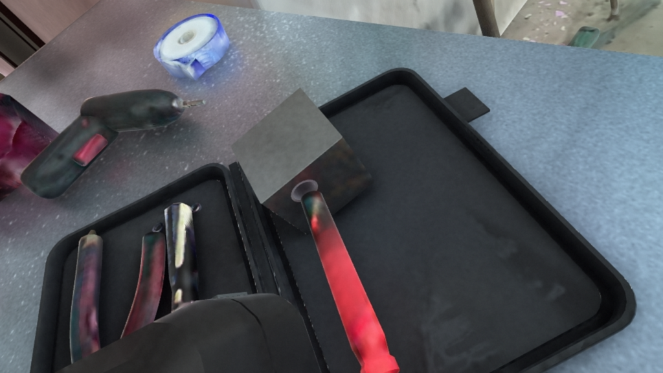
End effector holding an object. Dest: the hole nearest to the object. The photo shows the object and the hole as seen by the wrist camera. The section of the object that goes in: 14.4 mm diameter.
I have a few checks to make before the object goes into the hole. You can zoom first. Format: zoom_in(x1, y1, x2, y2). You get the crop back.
zoom_in(240, 140, 380, 280)
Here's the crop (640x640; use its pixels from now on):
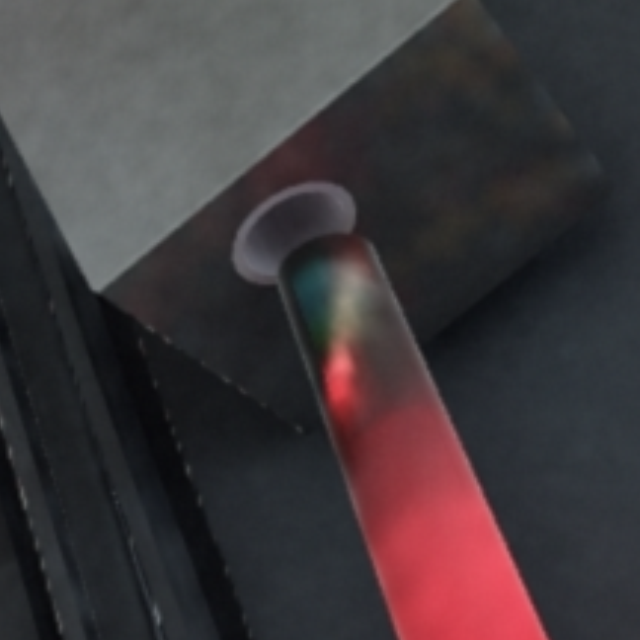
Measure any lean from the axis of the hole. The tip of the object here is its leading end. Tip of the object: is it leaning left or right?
Right.
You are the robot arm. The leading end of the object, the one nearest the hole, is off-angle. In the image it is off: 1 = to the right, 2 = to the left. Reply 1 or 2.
1
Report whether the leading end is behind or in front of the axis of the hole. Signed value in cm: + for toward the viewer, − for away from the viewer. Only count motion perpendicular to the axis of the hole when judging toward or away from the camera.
0.80
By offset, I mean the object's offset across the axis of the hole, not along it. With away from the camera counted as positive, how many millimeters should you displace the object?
8.0 mm
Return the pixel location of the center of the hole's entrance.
[294, 234]
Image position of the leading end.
[325, 267]
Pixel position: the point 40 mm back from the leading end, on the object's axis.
[430, 531]
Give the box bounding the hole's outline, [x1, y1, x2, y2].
[243, 191, 344, 275]
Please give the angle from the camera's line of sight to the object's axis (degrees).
53°
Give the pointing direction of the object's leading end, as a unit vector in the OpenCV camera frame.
[-0.33, -0.73, 0.60]
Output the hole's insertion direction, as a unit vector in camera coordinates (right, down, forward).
[-0.47, -0.65, 0.59]
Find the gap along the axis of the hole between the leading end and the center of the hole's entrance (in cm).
1.35 cm
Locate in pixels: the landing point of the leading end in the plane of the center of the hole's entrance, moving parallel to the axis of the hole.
[281, 198]
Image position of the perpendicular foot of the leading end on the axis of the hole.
[338, 302]
